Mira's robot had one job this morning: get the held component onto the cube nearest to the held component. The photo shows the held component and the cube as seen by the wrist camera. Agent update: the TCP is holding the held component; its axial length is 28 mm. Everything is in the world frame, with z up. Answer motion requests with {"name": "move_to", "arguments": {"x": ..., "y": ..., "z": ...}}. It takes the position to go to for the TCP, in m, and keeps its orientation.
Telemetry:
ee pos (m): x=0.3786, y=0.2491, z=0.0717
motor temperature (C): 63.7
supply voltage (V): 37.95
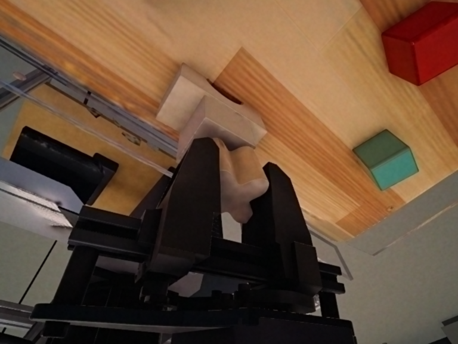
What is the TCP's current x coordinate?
0.3786
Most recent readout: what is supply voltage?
37.95 V
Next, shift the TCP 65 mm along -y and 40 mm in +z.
{"name": "move_to", "arguments": {"x": 0.3786, "y": 0.1841, "z": 0.1117}}
